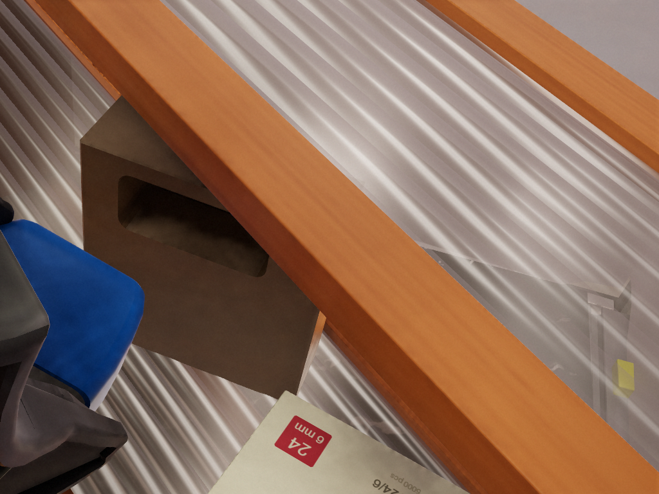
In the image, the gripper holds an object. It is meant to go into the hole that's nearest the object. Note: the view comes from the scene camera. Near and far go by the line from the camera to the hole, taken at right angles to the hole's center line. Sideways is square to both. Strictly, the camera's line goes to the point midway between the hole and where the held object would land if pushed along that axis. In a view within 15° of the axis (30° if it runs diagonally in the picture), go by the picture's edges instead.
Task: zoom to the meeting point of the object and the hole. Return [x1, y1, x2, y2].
[0, 0, 410, 410]
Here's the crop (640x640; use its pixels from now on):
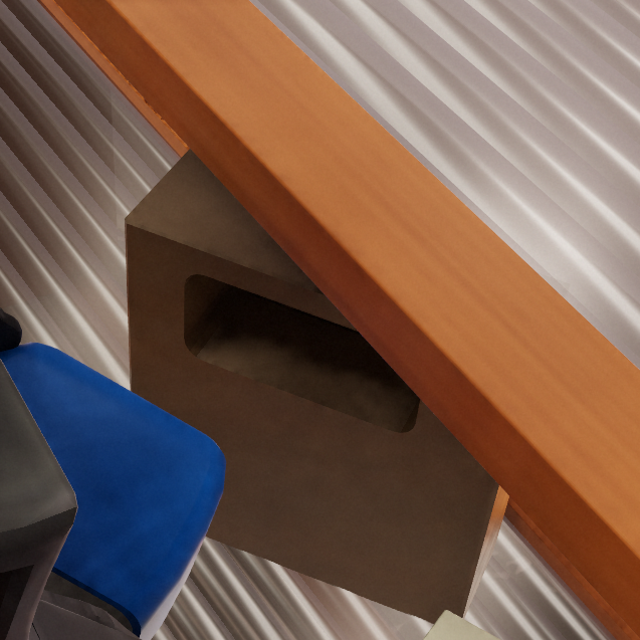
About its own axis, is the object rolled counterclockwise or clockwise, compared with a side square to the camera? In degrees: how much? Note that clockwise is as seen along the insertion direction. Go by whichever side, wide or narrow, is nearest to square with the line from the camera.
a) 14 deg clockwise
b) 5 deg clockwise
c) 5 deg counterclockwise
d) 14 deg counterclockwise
d
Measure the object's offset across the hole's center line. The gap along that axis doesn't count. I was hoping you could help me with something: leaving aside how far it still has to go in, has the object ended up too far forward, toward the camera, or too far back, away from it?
forward
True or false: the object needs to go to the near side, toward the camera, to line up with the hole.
False
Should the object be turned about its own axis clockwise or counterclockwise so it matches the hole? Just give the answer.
Counterclockwise
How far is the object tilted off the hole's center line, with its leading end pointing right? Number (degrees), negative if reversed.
2
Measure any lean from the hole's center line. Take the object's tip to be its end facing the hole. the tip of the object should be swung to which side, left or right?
left
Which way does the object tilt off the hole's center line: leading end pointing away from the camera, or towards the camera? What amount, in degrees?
1 deg away
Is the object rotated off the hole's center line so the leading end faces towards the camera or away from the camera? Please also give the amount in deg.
1 deg away
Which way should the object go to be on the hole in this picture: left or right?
right
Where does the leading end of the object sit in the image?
(124, 420)
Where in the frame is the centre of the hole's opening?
(301, 355)
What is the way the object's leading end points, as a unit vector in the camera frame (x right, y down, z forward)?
[0.32, -0.61, 0.73]
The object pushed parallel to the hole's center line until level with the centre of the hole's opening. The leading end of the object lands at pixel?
(221, 295)
